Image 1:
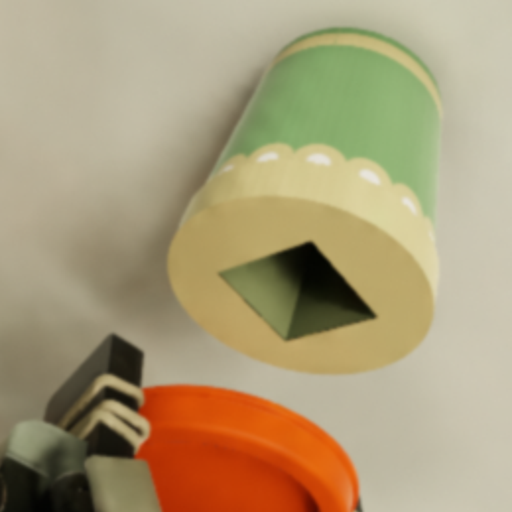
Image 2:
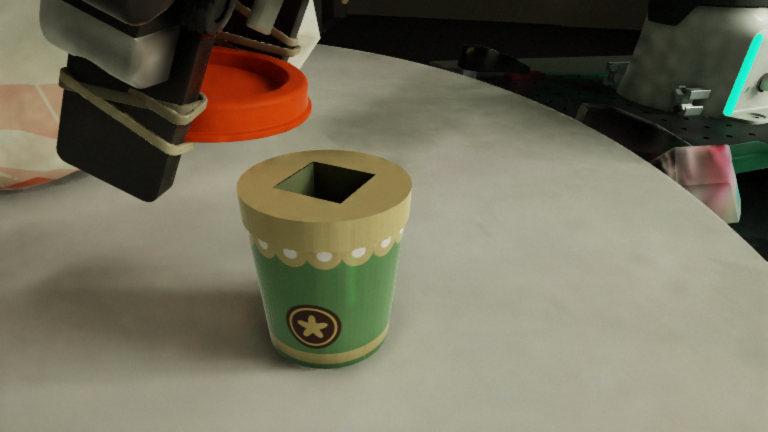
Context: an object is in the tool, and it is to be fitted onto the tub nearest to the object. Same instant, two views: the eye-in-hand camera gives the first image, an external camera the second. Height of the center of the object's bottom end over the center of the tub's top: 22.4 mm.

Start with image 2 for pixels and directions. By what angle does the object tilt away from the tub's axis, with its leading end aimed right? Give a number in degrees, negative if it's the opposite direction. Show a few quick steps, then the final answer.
Leading end at (202, 100)
10 mm back along its center line: (201, 58)
If it were straight, that would be at (196, 57)
The difference has a component of 4.4 px right
At about 4.55 px/mm, that's 4.4 / 4.55 = 1.0 mm
Its rear end leans asin(1.0 / 10) = 6° that way, so its leading end points left
=> -6
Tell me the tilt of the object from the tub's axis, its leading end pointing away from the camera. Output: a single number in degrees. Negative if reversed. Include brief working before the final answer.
If it were straight, the object would be seen about 75° from end-on
It's seen about 71° from end-on
Its rear end leans 75 - 71 = 4° closer to the camera, so its leading end points farther from the camera
=> +4
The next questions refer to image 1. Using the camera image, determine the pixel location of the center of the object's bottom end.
(217, 472)
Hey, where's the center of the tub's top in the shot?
(297, 295)
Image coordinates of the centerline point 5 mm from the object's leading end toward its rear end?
(212, 495)
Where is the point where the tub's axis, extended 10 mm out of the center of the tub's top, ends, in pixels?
(284, 340)
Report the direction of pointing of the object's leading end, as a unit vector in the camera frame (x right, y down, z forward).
[0.17, -0.76, 0.63]
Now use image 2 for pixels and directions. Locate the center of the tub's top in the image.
(325, 180)
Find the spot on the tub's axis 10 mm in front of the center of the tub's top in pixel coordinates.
(324, 145)
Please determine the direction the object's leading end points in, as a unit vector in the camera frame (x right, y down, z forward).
[-0.13, 0.86, 0.49]
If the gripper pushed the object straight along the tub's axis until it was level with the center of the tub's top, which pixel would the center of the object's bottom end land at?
(214, 185)
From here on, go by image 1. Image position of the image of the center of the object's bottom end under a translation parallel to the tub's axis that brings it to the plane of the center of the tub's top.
(247, 373)
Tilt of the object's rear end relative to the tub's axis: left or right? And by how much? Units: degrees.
4° right
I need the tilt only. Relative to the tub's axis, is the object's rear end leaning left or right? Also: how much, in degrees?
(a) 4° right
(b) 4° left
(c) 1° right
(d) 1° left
a
